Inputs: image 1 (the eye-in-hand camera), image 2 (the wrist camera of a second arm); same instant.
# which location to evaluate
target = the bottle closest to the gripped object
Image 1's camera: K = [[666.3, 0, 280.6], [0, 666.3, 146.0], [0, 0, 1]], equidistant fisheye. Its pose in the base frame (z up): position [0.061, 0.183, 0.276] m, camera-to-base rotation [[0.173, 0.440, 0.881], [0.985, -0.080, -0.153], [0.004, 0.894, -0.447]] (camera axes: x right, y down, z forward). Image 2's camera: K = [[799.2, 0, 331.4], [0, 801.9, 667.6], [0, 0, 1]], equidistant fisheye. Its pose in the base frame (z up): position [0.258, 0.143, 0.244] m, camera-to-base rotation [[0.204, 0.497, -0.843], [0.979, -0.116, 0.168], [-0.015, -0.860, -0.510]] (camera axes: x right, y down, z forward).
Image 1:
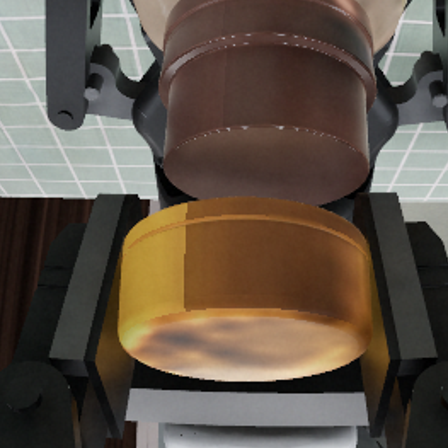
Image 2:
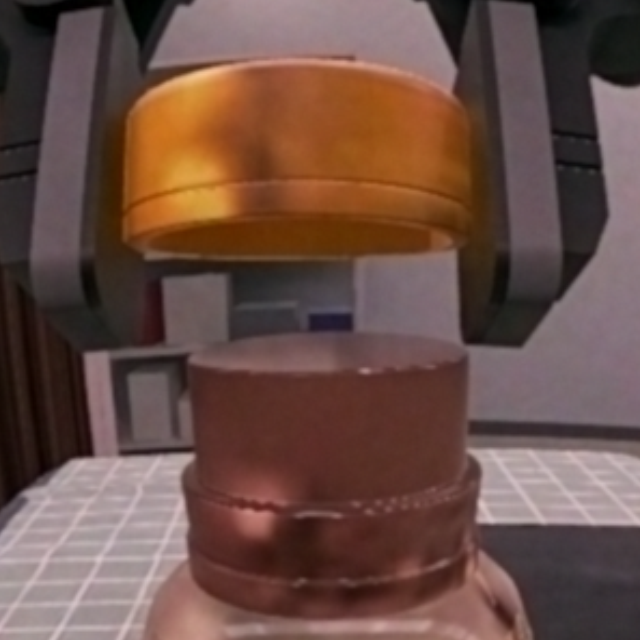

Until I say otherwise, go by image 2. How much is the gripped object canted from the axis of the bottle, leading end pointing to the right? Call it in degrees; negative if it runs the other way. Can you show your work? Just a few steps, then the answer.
Leading end at [297, 241]
10 mm back along its center line: [297, 160]
If it were straight, that would be at [295, 158]
The difference has a component of 1.6 px to the right
At about 8.77 px/mm, that's 1.6 / 8.77 = 0.2 mm
Its back end leans asin(0.2 / 10) = 1° that way, so its leading end points to the left
=> -1
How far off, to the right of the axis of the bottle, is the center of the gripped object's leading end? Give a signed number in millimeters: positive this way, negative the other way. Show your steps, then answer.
Leading end at [297, 241], bottle at [327, 346]
Gap along the axis ≈ 13.2 mm
Pushed straight on, it lands at [300, 350]
Its miss has a component of 27.6 px to the left
Scale that way ≈ 8.32 px/mm
Offset = 27.6 / 8.32 = 3.3 mm
=> -3.3
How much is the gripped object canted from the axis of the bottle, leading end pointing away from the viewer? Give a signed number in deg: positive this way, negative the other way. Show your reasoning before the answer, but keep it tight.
If it were straight, the gripped object would be seen about 90° from end-on
It's seen about 98° from end-on
Its back end leans 98 - 90 = 8° away from the viewer, so its leading end points toward the viewer
=> -8
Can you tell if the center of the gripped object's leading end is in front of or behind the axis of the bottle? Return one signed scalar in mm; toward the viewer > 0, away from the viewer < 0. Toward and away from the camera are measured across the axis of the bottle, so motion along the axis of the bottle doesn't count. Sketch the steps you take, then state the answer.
Image 2: leading end at [297, 241], bottle at [327, 346]
Image 1: leading end at [245, 256], bottle at [265, 175]
Let g be the gap along the axis, d the offset away from image 2's camera, and s the offset to the right in image 2
s ≈ -3.3 mm
In image 2 it looks 12.7 mm out along the axis: 0.99 g + 0.13 d = 12.7
In image 1 it looks 13.2 mm out along the axis: 0.91 g - 0.41 d - 0.01 s = 13.2
Solving: g = 13.2 mm, d = -2.8 mm
=> 2.8
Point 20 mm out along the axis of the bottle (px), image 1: [265, 292]
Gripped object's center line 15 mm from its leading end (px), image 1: [245, 344]
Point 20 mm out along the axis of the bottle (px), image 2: [325, 185]
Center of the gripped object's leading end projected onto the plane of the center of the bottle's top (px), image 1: [246, 182]
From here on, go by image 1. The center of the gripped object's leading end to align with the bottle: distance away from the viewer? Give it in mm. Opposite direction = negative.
-2.8
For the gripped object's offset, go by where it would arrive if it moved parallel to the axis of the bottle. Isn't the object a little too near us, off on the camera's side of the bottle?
No
